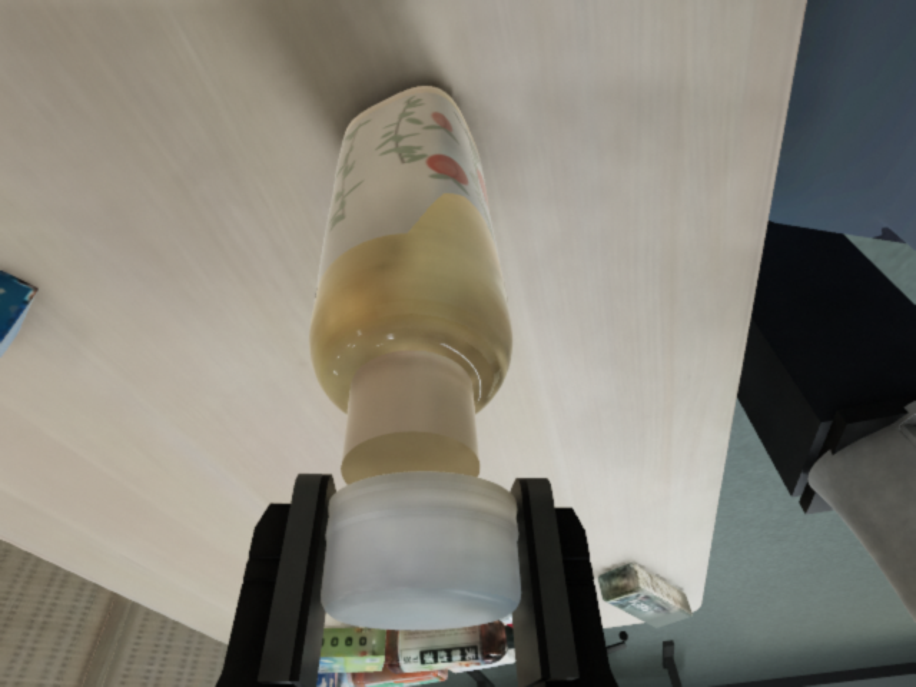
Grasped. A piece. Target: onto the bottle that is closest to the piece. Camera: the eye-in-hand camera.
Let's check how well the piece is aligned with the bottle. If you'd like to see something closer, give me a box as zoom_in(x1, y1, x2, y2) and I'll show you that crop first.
zoom_in(250, 330, 600, 680)
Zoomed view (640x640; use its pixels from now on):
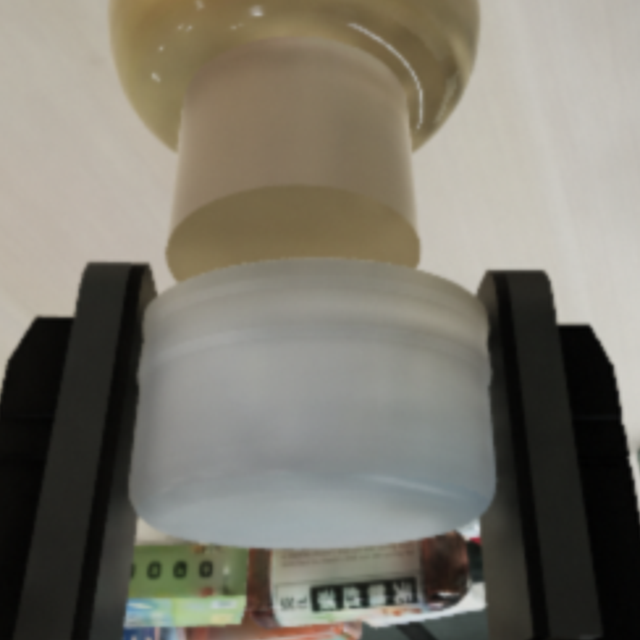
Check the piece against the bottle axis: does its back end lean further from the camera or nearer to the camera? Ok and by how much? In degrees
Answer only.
Further, 8°
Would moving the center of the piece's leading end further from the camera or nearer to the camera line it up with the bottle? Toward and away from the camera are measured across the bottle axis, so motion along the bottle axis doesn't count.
Further
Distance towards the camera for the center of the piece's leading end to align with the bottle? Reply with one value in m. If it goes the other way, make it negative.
-0.0100
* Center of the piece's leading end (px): (316, 326)
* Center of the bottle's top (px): (294, 259)
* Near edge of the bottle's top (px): (293, 184)
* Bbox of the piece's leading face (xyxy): [142, 256, 487, 379]
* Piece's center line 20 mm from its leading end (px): (314, 509)
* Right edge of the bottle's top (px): (421, 256)
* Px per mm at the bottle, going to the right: 7.2
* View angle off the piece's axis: 70°
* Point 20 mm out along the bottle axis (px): (292, 401)
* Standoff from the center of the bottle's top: 0.0153 m
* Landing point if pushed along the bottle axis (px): (315, 218)
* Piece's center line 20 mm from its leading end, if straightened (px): (318, 502)
